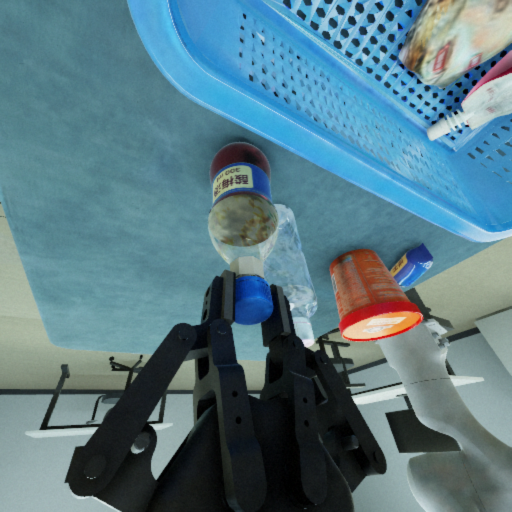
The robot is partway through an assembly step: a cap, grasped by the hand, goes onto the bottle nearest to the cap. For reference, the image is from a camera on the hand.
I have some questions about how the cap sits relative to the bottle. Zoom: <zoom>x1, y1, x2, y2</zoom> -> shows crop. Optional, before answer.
<zoom>190, 260, 290, 360</zoom>
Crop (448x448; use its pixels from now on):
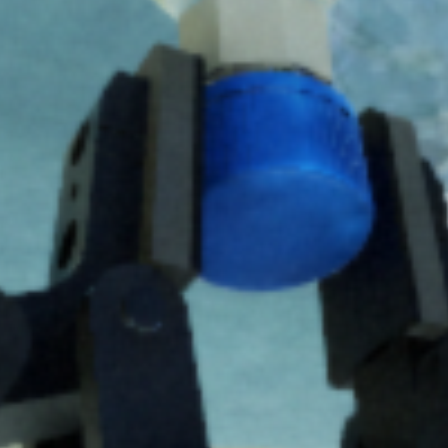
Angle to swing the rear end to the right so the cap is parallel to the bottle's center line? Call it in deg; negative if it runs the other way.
-2
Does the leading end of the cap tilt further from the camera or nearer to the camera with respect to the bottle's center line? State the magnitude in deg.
11° further
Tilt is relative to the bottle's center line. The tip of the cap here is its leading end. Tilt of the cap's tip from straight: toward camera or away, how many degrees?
Away, 11°
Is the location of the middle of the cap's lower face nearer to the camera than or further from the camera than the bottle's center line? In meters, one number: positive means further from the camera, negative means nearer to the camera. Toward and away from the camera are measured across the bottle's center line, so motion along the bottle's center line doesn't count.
0.0021
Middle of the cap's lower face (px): [260, 140]
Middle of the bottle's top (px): [258, 104]
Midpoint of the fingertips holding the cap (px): [261, 147]
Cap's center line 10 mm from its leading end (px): [266, 191]
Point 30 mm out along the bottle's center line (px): [270, 289]
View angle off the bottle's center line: 58°
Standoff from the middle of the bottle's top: 0.0053 m
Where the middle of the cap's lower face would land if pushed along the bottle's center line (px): [258, 111]
